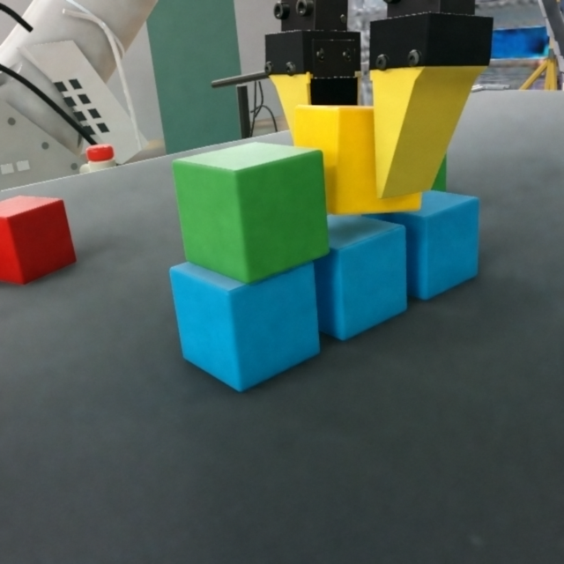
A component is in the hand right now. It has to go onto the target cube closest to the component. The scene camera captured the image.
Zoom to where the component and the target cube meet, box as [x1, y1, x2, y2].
[220, 20, 510, 310]
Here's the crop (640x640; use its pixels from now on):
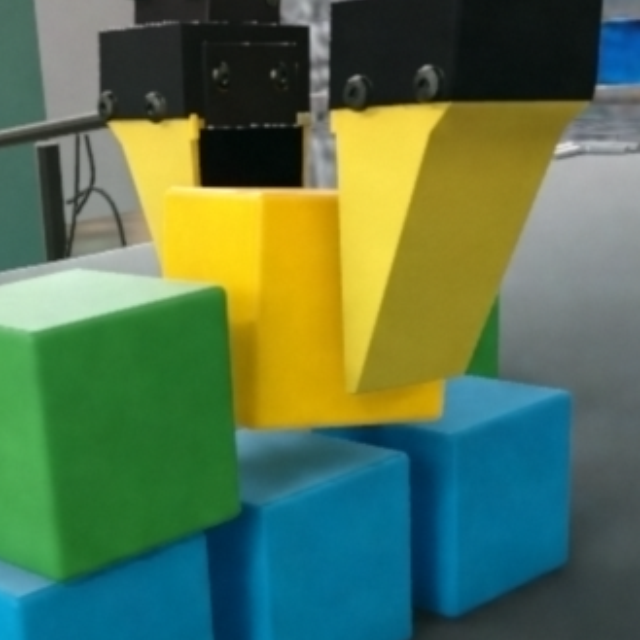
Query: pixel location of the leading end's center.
[295, 408]
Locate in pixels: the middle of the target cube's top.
[263, 460]
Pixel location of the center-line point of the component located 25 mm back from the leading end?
[304, 227]
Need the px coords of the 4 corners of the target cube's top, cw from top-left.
[116, 468], [264, 420], [413, 451], [261, 508]
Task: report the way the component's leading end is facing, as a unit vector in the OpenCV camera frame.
[-0.02, 0.96, 0.29]
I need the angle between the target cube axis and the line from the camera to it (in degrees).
73°
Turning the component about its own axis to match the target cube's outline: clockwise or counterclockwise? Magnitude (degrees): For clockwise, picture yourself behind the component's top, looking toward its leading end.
Counterclockwise, 17°
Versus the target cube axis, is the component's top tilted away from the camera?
Yes
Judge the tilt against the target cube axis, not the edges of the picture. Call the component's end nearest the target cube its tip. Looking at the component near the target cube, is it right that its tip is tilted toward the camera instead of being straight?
Yes
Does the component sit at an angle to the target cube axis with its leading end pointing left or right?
Left
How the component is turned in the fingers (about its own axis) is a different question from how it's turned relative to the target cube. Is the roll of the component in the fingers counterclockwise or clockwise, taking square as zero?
Clockwise
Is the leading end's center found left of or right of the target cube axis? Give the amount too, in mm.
Right, 5.0 mm
